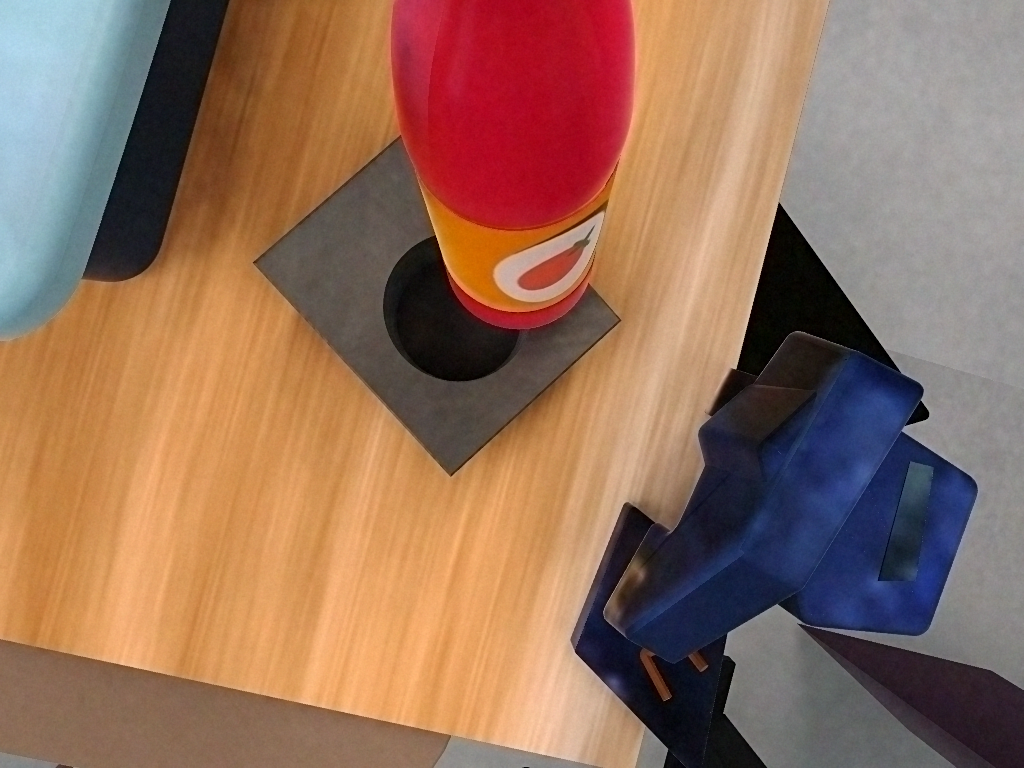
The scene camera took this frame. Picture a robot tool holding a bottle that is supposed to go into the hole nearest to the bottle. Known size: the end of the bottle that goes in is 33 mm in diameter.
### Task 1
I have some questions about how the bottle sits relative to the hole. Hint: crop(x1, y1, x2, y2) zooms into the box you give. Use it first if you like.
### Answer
crop(250, 0, 850, 600)
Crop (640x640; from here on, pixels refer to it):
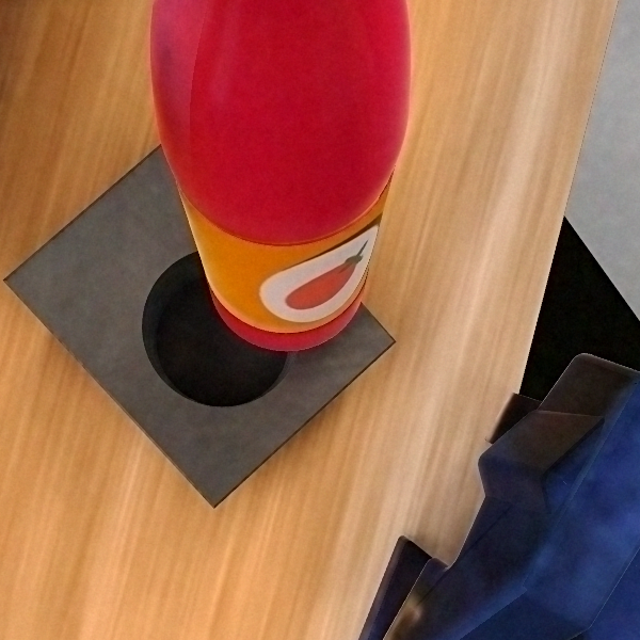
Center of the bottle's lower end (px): (287, 280)
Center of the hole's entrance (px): (222, 327)
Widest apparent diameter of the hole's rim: 160 px
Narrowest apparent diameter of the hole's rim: 157 px
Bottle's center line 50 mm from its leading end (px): (283, 127)
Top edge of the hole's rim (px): (222, 247)
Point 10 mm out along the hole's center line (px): (222, 321)
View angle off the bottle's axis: 24 degrees
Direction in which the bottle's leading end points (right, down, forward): [0.02, 0.22, 0.98]
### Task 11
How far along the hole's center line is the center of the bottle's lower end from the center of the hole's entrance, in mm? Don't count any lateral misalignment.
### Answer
Can't tell exactly when looking along the axis: probably 8 to 24 mm. A look from the side would settle it.
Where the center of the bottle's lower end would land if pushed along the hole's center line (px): (282, 289)
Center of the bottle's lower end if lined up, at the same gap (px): (222, 321)
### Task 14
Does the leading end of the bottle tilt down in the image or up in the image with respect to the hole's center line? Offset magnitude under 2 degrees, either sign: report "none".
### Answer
Down
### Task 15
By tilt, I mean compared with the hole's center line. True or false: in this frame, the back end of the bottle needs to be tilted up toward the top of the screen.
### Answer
False
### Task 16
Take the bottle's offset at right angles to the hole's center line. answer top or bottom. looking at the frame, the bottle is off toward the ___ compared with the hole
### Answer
top
